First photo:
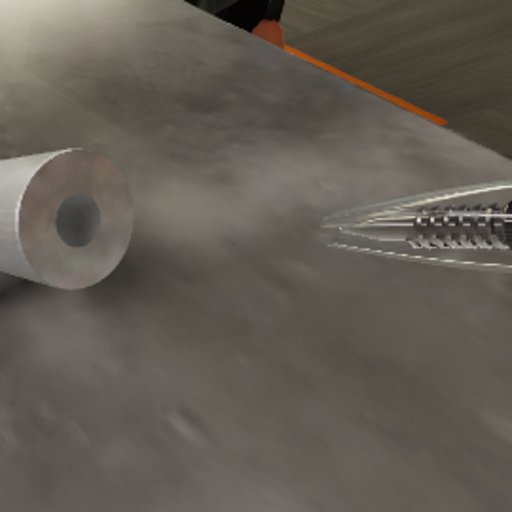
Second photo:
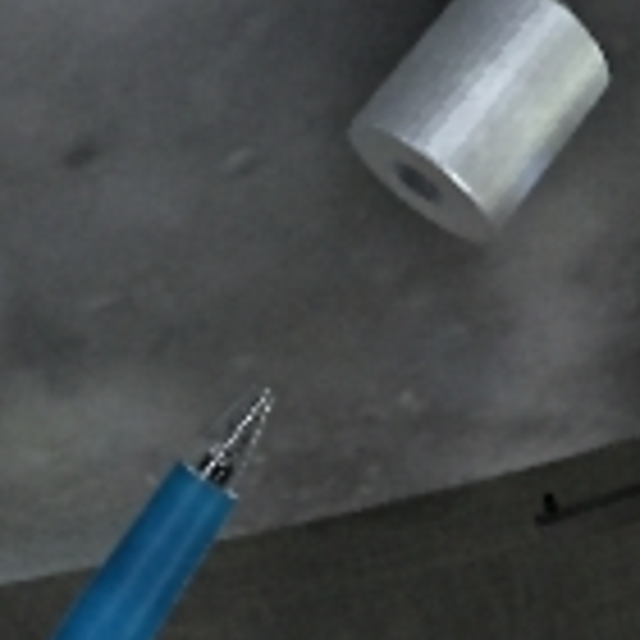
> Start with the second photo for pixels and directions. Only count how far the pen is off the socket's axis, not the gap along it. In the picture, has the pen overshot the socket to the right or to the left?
It has overshot to the right.
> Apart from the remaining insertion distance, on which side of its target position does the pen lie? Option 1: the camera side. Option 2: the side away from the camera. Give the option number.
2
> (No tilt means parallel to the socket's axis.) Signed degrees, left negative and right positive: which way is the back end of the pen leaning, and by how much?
+6°
